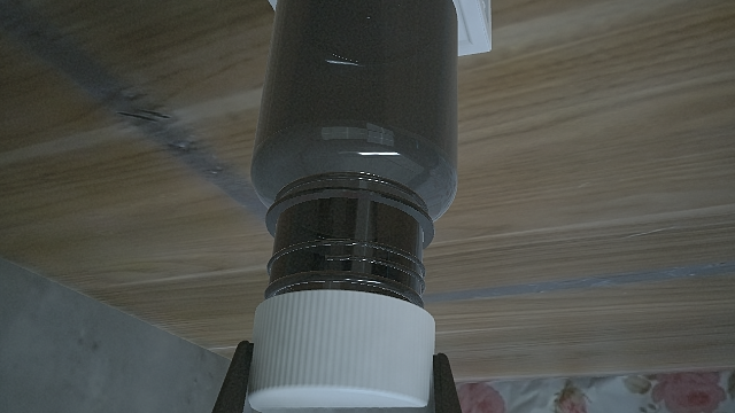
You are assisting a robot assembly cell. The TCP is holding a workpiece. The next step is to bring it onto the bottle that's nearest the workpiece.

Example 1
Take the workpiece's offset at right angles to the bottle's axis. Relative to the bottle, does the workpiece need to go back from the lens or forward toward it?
Forward toward the lens, 2.1 mm.
